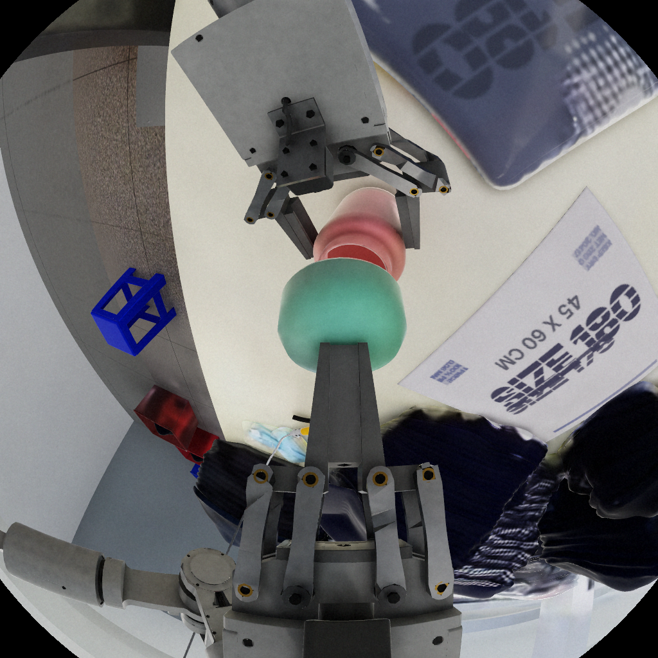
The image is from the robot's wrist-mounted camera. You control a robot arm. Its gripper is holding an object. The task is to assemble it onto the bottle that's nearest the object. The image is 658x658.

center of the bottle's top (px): (353, 273)
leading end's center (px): (341, 302)
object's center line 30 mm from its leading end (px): (342, 342)
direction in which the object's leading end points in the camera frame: [0.02, -0.78, 0.63]
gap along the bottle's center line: 47.1 mm
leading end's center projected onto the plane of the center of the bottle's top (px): (354, 264)
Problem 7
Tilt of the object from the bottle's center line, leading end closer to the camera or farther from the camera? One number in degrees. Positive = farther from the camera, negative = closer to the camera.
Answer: -4
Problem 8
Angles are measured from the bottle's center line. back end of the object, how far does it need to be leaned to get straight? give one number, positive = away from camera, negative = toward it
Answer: -4°
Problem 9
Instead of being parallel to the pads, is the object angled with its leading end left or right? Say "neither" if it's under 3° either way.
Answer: neither
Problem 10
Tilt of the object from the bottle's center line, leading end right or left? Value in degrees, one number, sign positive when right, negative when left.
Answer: -14
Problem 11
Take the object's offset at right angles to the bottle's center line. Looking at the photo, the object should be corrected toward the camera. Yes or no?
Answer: No
